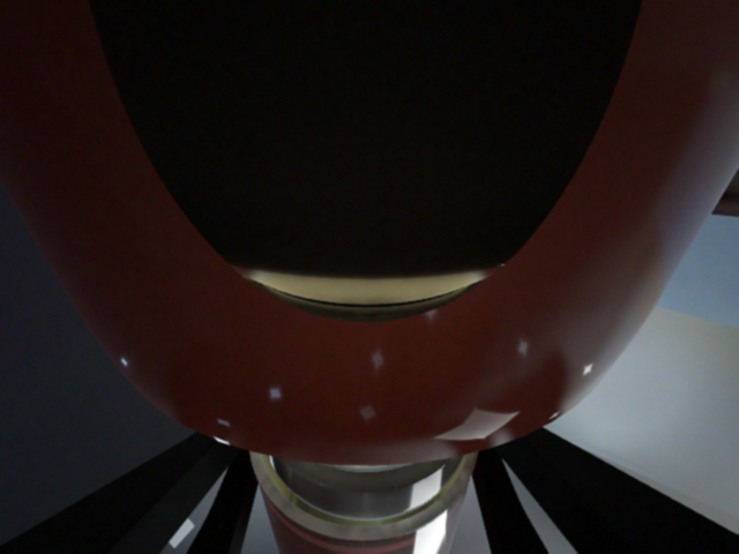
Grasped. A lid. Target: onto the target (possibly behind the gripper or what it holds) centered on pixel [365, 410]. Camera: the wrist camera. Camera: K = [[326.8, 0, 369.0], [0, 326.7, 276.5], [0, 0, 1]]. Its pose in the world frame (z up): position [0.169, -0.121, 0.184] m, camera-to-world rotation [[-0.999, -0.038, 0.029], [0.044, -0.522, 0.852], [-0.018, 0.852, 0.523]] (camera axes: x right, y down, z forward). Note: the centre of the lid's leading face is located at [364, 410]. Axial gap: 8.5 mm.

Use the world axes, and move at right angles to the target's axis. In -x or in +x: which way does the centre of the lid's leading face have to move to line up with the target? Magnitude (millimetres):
-x, 0.6 mm
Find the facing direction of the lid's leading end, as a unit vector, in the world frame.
[0.01, 0.07, -1.00]
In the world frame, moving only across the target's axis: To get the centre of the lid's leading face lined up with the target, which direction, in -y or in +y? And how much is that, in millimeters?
-y, 6.3 mm
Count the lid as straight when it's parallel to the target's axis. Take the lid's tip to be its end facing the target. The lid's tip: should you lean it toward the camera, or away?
toward
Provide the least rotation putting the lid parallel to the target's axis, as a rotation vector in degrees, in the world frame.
[-4, 1, 0]
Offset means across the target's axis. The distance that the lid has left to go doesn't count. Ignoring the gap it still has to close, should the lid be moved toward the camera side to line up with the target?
Yes
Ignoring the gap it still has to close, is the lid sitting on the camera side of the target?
No
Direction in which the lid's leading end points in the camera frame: [0.01, -0.89, -0.46]
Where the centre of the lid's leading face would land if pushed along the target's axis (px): [364, 390]
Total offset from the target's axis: 6.3 mm
